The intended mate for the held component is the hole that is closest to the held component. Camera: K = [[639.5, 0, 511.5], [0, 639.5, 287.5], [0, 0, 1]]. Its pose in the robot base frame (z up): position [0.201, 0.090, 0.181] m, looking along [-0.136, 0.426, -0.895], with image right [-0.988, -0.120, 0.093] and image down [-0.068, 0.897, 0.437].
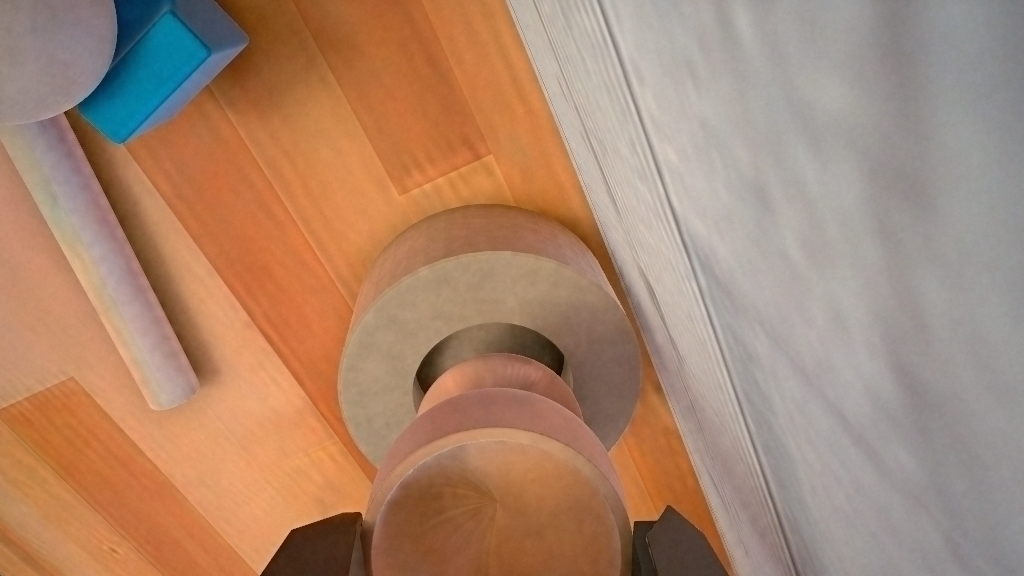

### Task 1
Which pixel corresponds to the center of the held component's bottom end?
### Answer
(499, 432)
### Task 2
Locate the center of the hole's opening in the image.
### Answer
(493, 392)
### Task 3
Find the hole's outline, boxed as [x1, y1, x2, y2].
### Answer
[412, 322, 572, 455]
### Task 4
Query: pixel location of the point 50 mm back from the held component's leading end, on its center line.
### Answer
(497, 535)
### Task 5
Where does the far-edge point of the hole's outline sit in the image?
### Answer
(500, 455)
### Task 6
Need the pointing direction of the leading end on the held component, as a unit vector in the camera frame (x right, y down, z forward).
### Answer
[-0.01, -0.15, 0.99]
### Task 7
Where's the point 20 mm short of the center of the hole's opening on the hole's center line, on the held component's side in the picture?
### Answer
(498, 440)
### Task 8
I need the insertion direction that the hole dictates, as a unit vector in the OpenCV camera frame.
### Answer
[-0.09, -0.44, 0.89]
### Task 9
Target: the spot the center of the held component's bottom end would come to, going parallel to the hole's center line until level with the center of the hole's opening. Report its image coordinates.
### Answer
(496, 402)
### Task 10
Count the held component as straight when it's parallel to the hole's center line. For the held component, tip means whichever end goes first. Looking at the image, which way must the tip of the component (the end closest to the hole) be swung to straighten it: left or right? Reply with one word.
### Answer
left
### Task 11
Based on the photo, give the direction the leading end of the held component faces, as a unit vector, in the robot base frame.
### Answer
[-0.11, 0.29, -0.95]
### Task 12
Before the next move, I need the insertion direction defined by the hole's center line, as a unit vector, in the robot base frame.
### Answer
[0.00, 0.00, -1.00]
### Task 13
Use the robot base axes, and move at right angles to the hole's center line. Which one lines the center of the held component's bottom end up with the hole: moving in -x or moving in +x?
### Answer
+x
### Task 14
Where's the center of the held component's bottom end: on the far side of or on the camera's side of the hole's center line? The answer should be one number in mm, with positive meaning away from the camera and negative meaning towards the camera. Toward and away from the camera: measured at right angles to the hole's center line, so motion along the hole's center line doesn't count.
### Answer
3
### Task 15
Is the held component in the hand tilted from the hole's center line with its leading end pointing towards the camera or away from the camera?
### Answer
away
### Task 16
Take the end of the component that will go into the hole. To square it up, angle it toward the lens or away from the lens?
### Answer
Toward the lens
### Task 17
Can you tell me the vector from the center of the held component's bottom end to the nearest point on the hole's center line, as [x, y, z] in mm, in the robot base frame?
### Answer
[1.0, -3.1, 0.0]
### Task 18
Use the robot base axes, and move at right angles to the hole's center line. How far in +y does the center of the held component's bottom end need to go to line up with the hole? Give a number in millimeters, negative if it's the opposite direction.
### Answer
-3
